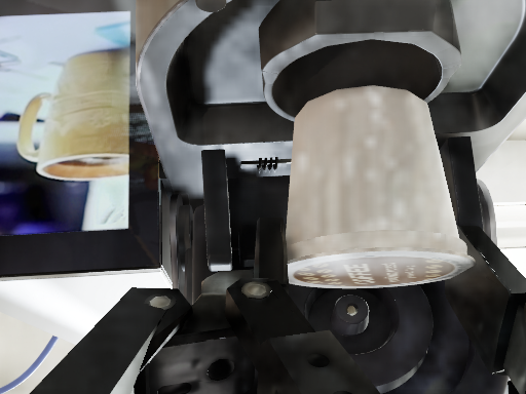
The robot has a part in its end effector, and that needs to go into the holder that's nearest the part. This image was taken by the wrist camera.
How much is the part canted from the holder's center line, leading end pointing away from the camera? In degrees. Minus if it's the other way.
-2.0
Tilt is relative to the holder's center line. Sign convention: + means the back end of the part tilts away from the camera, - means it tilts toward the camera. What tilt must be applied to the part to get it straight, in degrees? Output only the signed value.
-2.0
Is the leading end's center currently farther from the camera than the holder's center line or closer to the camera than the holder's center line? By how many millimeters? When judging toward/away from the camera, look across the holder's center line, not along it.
farther, 4.4 mm
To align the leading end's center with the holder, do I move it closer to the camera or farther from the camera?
closer
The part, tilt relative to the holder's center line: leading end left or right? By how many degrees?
right, 3.3°
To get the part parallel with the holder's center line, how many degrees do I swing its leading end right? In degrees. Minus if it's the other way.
-3.3
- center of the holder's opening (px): (355, 86)
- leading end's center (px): (361, 115)
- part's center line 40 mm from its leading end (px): (371, 256)
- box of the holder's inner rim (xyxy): [272, 38, 440, 123]
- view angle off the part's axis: 65.6°
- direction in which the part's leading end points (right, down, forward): [-0.02, -0.95, 0.30]
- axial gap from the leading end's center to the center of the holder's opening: 6.9 mm
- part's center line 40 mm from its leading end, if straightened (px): (380, 254)
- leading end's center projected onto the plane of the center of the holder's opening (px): (358, 93)
